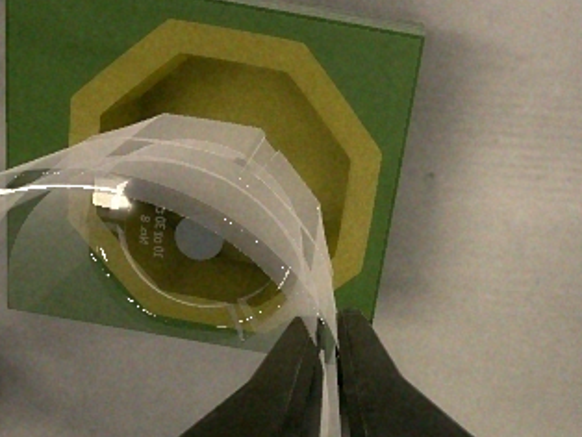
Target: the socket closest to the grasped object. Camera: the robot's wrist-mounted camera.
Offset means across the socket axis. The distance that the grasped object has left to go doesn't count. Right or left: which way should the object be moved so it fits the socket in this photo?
right
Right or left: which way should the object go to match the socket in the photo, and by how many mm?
Right, 4 mm
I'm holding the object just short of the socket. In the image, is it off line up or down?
down
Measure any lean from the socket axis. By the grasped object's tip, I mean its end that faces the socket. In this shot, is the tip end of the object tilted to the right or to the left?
It's tilted to the left.
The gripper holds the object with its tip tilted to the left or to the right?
The tip is tilted to the left.
